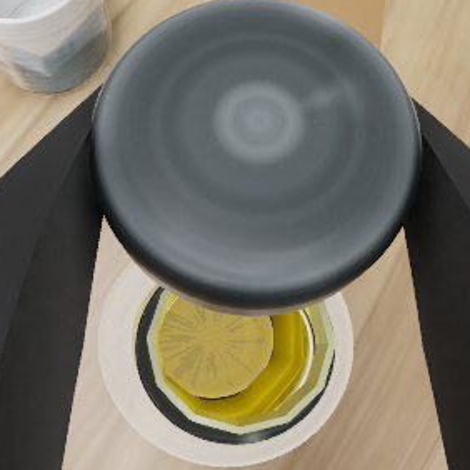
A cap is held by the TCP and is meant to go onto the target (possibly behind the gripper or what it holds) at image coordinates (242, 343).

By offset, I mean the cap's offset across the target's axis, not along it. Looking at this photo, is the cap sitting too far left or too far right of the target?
It's sitting too far left.

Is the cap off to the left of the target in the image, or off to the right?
It's off to the left.

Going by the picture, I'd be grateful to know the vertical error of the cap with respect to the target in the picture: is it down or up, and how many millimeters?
Up, 24 mm

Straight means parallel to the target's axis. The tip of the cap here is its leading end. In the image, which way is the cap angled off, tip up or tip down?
Tip down

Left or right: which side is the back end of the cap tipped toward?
Left
